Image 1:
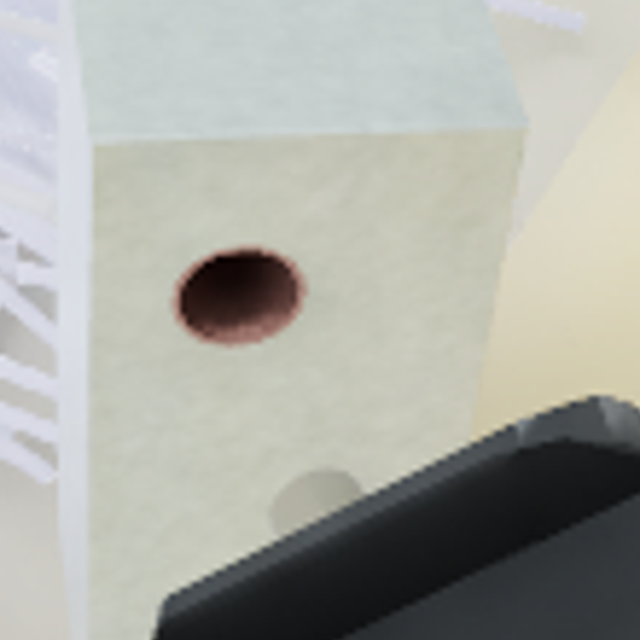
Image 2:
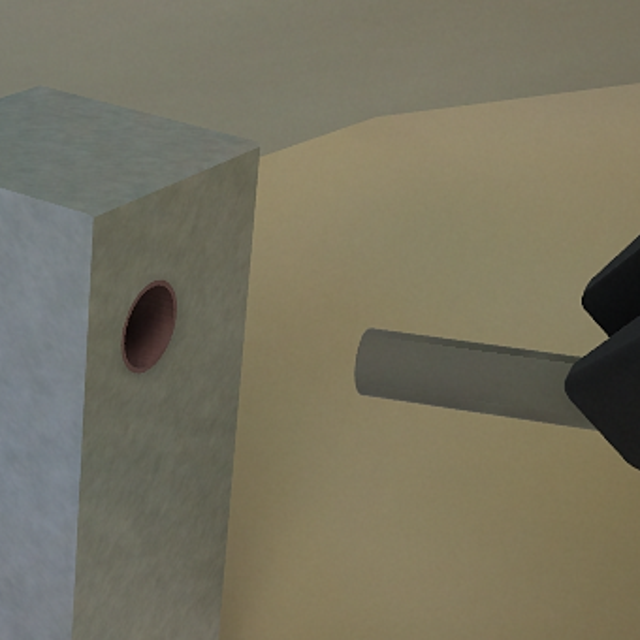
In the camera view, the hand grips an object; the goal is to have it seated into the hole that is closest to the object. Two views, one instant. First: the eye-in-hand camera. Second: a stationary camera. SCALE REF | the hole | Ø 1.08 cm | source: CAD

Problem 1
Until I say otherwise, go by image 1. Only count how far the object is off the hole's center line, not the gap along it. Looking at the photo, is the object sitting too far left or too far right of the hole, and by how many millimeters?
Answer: Too far right, 2.6 mm
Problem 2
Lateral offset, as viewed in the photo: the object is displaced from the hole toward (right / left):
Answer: Right
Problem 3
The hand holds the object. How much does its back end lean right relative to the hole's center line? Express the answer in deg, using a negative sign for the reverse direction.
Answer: 13
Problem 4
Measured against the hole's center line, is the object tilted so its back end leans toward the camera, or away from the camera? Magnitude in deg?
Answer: Toward, 2 degrees
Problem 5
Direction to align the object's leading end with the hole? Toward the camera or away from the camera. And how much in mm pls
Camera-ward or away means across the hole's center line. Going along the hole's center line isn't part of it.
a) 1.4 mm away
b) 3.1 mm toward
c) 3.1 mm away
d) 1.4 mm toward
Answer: c
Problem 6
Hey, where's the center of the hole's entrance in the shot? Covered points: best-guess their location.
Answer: [239, 297]
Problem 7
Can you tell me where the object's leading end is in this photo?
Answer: [313, 503]
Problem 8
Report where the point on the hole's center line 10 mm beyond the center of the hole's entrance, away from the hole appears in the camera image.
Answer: [254, 373]
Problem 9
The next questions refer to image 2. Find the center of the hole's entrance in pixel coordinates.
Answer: [149, 326]
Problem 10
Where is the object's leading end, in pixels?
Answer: [363, 361]
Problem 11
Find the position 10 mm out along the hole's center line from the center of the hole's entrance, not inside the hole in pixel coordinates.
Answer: [216, 349]
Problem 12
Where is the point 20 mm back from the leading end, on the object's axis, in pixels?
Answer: [533, 385]
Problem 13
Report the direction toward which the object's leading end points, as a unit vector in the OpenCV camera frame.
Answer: [-0.91, -0.12, 0.39]
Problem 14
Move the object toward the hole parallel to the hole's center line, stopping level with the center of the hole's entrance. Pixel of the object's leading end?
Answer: [160, 296]
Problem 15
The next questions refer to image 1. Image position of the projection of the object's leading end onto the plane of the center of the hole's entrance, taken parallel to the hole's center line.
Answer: [262, 265]
